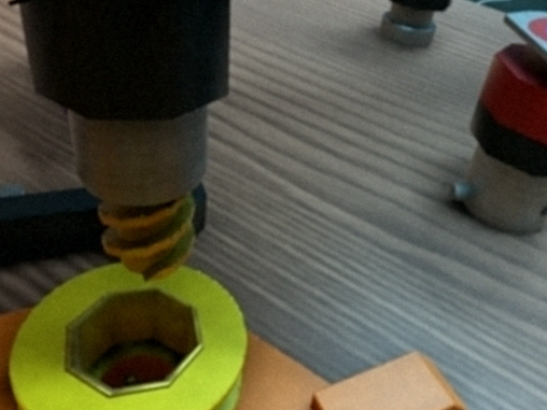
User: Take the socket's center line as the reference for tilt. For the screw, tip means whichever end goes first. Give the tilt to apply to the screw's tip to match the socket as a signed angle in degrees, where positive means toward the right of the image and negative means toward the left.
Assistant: -2.6°

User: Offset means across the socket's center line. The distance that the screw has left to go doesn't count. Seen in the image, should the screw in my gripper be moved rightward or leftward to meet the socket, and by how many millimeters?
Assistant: Leftward, 2.4 mm

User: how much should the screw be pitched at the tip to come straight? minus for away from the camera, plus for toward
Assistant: -2.5°

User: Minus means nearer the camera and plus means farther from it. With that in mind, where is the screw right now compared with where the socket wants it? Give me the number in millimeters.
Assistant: +2.0 mm
